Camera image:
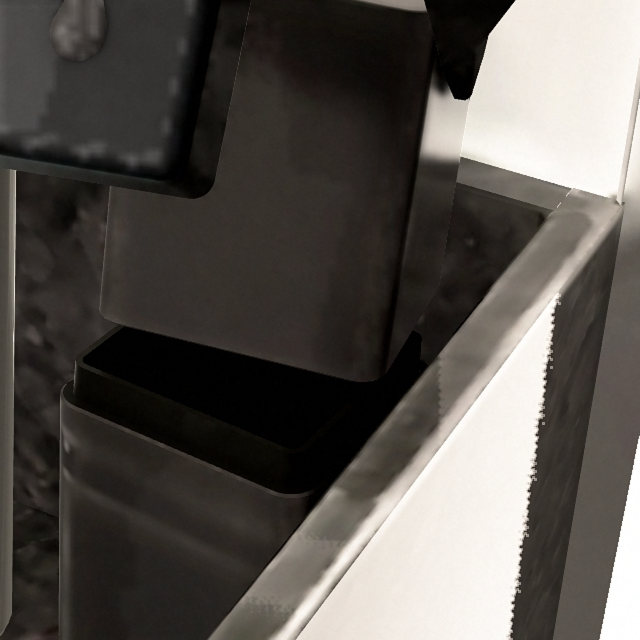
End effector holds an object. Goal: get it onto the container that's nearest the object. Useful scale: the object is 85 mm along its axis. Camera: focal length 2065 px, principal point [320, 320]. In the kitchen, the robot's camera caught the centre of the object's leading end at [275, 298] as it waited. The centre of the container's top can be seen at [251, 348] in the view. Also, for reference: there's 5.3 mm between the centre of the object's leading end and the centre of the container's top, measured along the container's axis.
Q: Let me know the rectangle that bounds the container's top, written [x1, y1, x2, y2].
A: [67, 253, 428, 458]
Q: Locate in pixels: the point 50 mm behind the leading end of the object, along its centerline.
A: [300, 98]
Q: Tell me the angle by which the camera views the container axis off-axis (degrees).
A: 56.3 degrees
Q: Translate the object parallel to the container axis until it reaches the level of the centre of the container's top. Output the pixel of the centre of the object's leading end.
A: [273, 317]
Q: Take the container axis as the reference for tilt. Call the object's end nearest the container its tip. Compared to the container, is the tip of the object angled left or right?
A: Left.
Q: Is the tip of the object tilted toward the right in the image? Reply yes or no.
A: no
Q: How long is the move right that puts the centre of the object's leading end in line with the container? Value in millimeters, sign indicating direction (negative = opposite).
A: -4.6
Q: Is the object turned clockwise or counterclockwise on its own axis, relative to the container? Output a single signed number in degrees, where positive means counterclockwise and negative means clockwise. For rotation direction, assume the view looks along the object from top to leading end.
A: 14.5
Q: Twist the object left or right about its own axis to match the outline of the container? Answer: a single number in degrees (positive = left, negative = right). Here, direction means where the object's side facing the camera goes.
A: 14.5
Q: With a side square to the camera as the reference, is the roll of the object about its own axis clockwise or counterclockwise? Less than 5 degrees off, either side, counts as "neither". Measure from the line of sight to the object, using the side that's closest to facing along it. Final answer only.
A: Clockwise
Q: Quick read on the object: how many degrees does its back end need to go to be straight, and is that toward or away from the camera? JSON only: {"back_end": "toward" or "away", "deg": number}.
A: {"back_end": "toward", "deg": 7.4}
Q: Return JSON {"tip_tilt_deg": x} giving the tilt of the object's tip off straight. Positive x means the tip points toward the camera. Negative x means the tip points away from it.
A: {"tip_tilt_deg": 7.4}
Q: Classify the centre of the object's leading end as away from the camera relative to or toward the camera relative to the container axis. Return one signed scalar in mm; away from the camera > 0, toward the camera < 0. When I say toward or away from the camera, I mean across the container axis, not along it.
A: 14.2
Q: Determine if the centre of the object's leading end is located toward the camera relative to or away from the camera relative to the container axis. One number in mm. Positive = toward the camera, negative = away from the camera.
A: -14.2
